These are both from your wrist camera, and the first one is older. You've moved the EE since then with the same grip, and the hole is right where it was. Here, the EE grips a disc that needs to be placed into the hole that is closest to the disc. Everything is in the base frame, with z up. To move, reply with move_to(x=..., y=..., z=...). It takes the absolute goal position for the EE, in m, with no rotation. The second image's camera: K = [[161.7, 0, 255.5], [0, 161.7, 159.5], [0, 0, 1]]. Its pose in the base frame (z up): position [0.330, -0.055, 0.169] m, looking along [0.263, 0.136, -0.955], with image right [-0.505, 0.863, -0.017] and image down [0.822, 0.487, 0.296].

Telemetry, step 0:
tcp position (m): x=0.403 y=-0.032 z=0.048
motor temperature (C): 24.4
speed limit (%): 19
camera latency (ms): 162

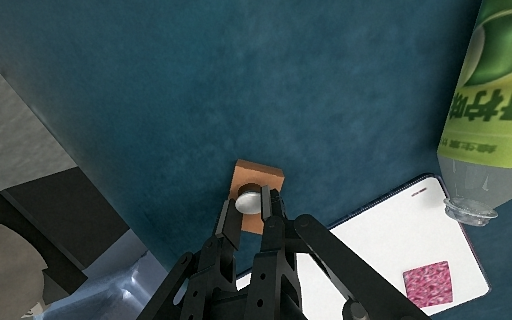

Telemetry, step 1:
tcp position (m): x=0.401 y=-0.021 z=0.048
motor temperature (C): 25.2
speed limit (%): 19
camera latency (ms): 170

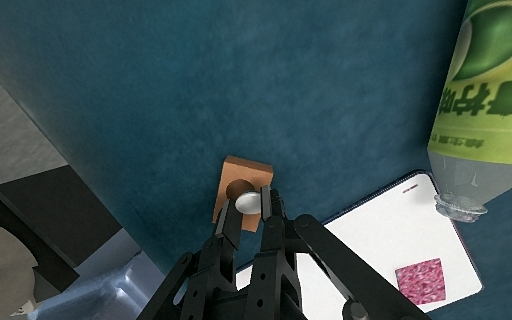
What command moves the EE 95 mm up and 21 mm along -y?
move_to(x=0.401, y=-0.042, z=0.143)
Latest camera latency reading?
170 ms
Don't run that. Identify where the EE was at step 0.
x=0.403 y=-0.032 z=0.048
